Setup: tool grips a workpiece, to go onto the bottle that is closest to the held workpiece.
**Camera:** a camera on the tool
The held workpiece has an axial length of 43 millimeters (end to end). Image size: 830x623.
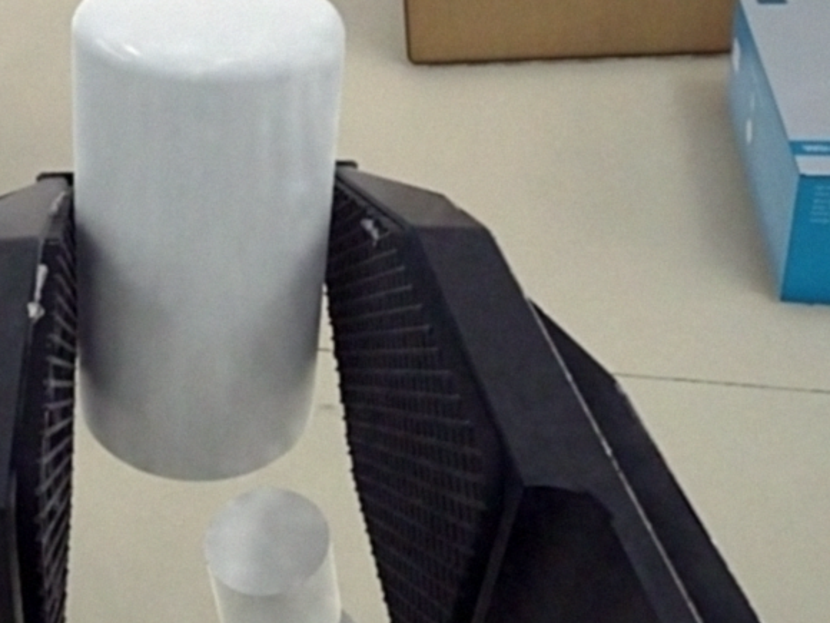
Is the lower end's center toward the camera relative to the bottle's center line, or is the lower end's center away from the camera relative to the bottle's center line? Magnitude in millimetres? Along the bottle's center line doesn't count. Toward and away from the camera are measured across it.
Away, 0.9 mm

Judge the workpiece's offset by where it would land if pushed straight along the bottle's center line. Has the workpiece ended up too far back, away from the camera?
Yes

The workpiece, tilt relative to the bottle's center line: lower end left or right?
Left

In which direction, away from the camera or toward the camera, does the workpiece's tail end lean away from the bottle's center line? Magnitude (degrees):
Away, 1°

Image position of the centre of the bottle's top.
(265, 533)

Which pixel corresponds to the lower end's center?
(196, 395)

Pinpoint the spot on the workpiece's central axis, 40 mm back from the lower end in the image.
(208, 31)

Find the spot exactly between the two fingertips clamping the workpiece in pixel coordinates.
(193, 185)

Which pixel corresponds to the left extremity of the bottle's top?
(202, 547)

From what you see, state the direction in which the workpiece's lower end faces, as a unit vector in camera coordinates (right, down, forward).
[-0.03, 0.89, 0.46]

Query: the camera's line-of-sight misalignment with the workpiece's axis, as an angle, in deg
48°

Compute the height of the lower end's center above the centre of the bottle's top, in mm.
21.6 mm

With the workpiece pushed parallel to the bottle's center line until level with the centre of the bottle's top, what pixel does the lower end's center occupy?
(227, 535)

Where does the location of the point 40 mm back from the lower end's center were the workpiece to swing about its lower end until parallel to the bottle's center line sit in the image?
(119, 43)

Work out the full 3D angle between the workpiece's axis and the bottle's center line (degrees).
11°
